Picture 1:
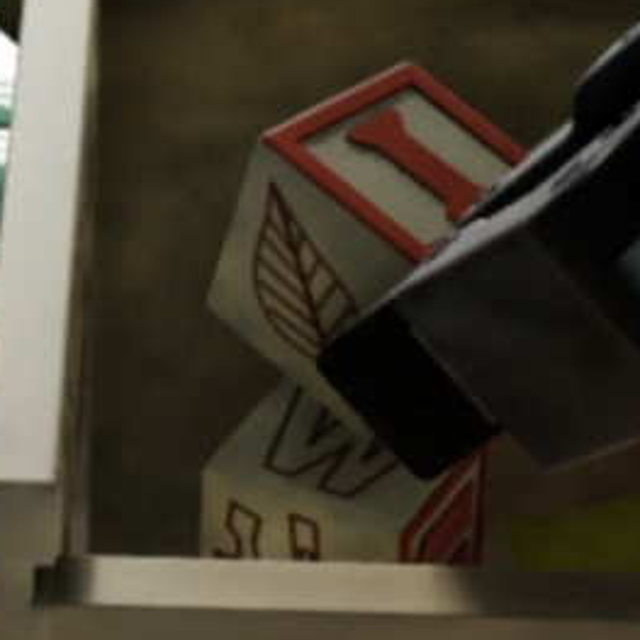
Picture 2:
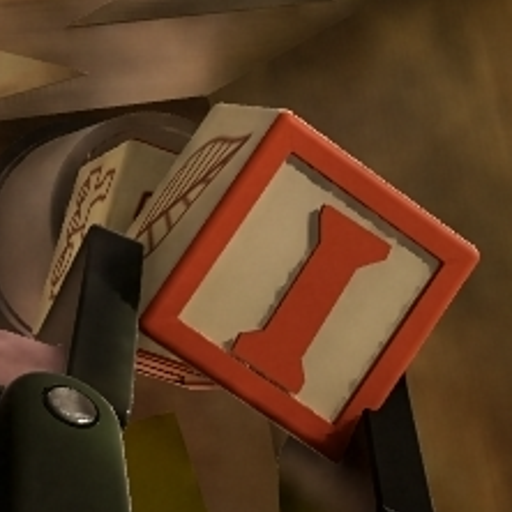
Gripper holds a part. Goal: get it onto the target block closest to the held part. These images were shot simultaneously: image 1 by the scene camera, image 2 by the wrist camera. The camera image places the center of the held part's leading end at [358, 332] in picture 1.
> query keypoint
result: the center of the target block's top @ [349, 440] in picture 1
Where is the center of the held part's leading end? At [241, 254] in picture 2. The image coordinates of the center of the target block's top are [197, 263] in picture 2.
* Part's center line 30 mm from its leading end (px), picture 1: [418, 162]
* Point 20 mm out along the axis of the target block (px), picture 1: [357, 317]
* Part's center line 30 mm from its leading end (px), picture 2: [312, 290]
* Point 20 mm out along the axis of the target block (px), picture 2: [248, 251]
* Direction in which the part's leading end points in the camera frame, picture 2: [-0.18, -0.08, 0.98]
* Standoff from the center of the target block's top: 17.9 mm
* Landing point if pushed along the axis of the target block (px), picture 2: [196, 264]
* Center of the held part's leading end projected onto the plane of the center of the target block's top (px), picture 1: [351, 441]
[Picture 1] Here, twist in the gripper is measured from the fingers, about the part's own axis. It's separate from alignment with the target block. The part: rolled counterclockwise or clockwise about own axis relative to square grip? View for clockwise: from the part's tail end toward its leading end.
Clockwise
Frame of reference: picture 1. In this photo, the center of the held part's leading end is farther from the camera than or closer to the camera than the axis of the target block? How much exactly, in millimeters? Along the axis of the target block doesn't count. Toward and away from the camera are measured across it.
Closer, 0.3 mm
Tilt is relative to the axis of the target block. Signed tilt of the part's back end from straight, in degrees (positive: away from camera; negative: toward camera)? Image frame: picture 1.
-7°
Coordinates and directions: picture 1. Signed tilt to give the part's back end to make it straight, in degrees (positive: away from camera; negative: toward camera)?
+7°
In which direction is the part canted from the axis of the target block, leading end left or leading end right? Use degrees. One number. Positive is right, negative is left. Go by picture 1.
-12
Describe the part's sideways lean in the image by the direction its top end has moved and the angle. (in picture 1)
Right, 12°
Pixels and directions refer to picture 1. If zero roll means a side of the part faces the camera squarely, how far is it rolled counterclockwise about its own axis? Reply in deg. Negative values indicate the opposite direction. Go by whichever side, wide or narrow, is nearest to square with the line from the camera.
-30
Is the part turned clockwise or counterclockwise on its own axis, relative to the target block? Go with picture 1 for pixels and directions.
Clockwise
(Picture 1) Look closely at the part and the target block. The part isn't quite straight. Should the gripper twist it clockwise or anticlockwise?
anticlockwise
